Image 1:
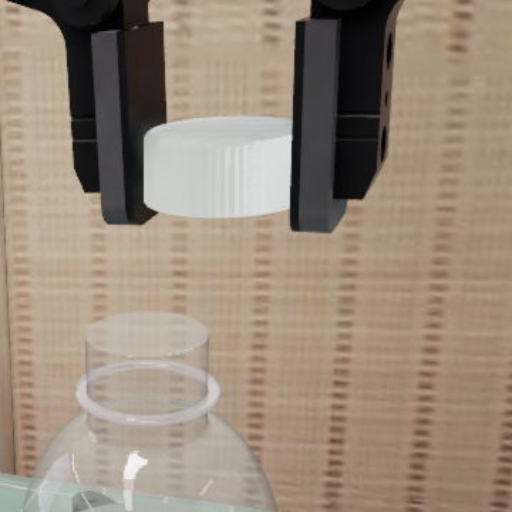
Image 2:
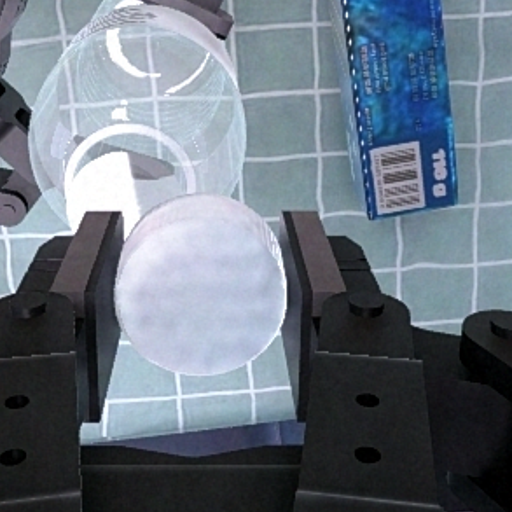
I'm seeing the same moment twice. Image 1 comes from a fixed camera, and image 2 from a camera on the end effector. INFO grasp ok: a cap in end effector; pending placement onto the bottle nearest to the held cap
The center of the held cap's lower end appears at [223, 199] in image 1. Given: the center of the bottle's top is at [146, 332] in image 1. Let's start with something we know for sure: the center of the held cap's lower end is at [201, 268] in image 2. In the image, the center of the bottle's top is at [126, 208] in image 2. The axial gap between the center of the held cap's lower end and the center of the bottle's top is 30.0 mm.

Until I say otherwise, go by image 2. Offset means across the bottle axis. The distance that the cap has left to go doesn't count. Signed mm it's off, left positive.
-16.2 mm
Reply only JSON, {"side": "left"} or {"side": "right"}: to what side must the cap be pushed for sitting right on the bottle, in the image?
{"side": "left"}
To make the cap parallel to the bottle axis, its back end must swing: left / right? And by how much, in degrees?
right, 1°
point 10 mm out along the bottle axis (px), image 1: [145, 287]
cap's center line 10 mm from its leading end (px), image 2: [201, 292]
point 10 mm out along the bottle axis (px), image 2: [122, 225]
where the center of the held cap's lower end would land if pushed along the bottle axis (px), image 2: [200, 210]
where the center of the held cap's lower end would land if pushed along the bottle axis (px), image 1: [220, 341]
